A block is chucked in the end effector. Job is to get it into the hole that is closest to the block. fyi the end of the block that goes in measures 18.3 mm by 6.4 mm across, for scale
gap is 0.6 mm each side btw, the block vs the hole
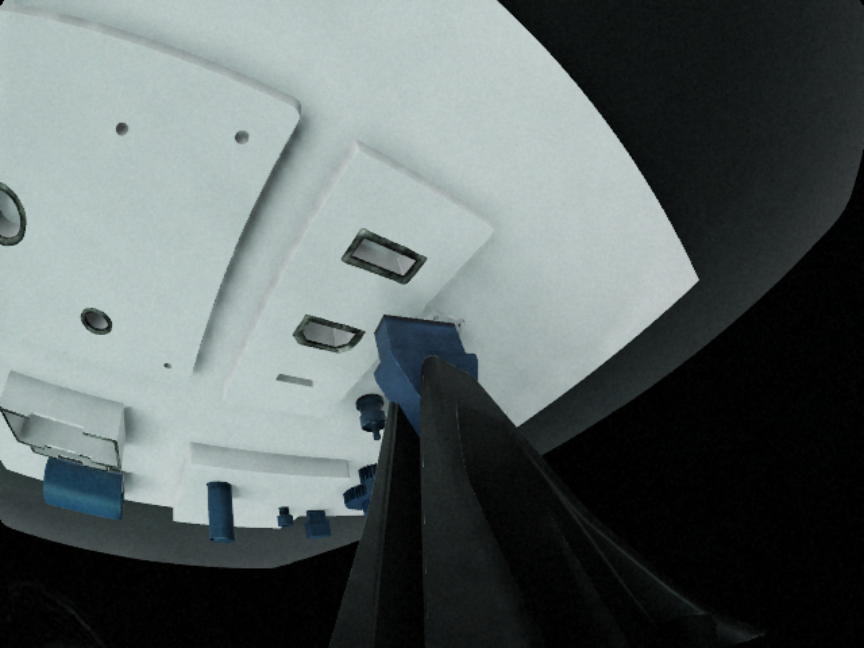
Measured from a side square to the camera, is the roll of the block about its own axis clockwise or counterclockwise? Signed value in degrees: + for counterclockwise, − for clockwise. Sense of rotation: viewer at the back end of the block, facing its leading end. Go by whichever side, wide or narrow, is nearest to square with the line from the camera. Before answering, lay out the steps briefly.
Across its leading end, its midline runs from (378,323) to (448,331)
Square to the camera, that would run from (377,339) to (452,316)
So it's rolled about 36° clockwise
Answer: -36
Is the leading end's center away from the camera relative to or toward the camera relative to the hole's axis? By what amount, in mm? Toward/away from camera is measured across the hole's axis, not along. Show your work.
Leading end at (415,328), hole at (385,259)
Gap along the axis ≈ 30.5 mm
Pushed straight in, it lands at (389,248)
Its miss has a component of 9.0 px toward the camera
Scale that way ≈ 2.65 px/mm
Offset = 9.0 / 2.65 = 3.4 mm
Answer: 3.4 mm toward
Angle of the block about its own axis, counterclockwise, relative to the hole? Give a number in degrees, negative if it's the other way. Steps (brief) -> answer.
Across its leading end, its midline runs from (378,323) to (448,331)
Matched to the hole, that would run from (382,318) to (443,336)
So it's rolled about 12° counterclockwise
Answer: 12
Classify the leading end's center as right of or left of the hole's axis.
Right
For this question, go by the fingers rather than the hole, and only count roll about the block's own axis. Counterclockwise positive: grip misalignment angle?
+12°
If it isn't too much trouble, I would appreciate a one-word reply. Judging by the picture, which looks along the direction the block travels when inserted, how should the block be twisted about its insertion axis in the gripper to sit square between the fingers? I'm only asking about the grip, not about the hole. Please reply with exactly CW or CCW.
CW
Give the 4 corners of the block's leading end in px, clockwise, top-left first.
(383,314), (454,323), (442,339), (373,333)
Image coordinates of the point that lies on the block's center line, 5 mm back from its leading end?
(420,345)
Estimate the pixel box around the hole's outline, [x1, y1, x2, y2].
[350, 238, 418, 278]
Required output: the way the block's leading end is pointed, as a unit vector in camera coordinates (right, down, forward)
[-0.26, -0.76, 0.60]
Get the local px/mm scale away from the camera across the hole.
2.6
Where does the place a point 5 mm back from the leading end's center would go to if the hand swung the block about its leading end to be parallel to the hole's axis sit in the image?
(420,344)
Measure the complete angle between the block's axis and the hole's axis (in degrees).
2
